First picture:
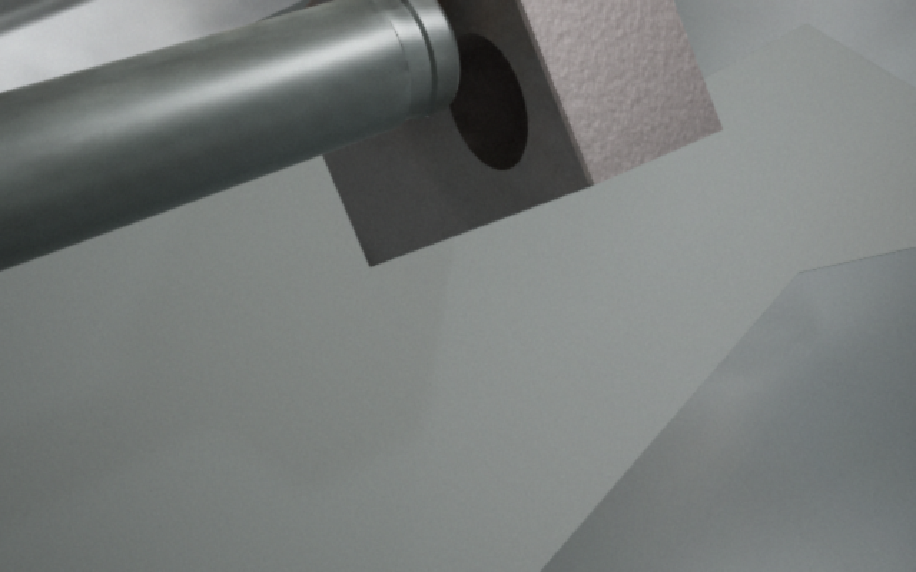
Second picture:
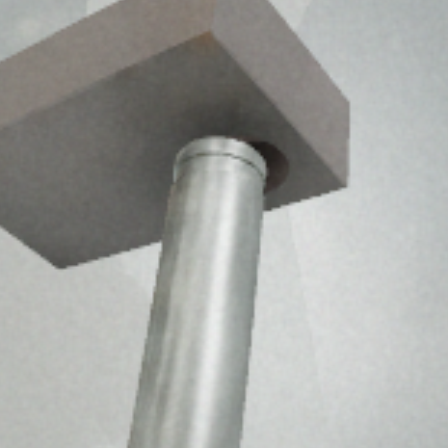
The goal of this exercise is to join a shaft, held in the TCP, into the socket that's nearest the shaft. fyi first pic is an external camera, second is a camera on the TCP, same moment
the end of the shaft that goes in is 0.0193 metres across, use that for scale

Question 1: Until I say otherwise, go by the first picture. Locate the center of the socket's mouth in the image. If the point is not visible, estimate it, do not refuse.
(484, 103)
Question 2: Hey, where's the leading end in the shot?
(425, 47)
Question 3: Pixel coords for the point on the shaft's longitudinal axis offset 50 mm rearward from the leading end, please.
(89, 154)
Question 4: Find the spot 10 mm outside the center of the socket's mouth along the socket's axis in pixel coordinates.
(430, 122)
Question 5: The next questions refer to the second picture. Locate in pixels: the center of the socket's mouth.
(241, 166)
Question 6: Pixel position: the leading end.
(221, 163)
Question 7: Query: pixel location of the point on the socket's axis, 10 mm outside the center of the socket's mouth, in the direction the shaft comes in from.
(237, 202)
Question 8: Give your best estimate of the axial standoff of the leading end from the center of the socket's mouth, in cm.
0.74 cm
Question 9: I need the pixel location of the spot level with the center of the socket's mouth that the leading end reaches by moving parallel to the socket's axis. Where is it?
(225, 136)
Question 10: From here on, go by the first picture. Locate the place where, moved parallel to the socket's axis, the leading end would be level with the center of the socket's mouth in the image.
(466, 34)
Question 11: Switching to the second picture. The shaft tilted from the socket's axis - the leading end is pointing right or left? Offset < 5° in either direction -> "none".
none
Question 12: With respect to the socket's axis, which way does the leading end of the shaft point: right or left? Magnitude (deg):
left, 1.0°
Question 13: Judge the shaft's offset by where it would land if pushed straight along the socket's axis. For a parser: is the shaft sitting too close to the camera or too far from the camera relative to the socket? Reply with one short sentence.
It is too close to the camera.
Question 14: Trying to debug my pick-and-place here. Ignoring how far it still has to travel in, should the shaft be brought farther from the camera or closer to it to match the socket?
Farther
